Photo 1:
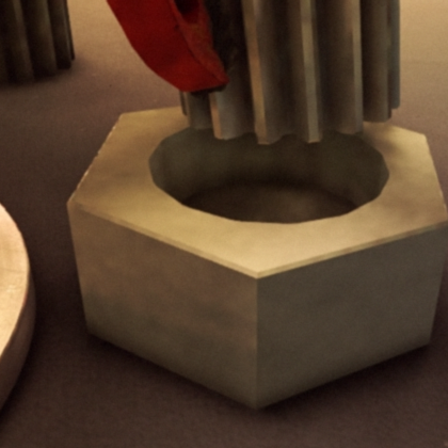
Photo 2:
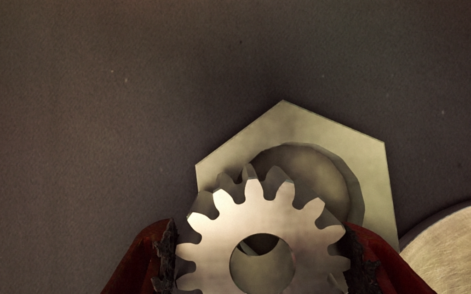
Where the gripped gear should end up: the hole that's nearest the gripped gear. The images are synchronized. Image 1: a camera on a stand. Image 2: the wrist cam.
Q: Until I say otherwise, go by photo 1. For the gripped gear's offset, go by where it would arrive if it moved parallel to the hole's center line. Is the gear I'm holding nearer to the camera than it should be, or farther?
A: It's farther than it should be.
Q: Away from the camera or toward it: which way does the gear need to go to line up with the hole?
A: toward
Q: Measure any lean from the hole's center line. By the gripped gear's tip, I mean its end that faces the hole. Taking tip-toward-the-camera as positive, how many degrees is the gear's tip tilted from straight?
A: 5 degrees
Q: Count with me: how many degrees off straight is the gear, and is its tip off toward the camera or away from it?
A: 5 degrees, toward the camera.
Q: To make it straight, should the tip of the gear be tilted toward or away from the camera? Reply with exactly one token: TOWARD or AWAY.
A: AWAY
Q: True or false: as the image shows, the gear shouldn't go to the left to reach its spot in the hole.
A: False
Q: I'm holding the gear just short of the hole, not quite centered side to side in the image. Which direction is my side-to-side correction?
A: Leftward.
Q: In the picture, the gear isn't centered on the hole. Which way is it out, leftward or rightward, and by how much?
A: Rightward, 4 mm
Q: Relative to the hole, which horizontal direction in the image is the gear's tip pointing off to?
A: Right
